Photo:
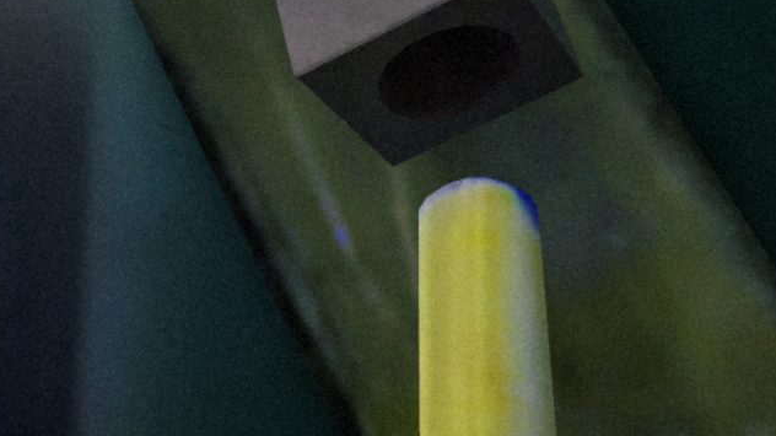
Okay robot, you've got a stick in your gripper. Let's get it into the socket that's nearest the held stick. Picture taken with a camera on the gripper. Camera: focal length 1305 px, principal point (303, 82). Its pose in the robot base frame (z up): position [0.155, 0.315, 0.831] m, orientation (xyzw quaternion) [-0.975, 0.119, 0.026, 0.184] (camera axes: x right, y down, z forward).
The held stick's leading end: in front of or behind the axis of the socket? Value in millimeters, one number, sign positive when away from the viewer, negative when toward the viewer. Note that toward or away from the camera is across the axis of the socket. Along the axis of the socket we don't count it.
14
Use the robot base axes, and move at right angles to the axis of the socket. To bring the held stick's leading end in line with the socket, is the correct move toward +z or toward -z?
+z
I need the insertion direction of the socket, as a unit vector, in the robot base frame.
[0.00, 0.97, -0.26]
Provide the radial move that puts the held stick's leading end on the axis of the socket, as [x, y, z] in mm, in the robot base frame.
[0.8, 3.7, 13.7]
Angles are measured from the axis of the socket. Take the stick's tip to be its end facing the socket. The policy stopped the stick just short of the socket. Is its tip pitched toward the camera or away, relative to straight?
Its tip is pitched away from the camera.
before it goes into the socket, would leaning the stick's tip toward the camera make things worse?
no
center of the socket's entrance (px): (450, 74)
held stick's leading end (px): (477, 202)
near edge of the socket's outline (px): (436, 31)
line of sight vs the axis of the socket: 55 degrees
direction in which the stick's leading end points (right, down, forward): [0.06, -0.74, 0.67]
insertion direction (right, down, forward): [-0.19, -0.78, 0.60]
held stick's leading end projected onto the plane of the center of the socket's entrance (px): (450, 120)
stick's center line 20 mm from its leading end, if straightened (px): (509, 301)
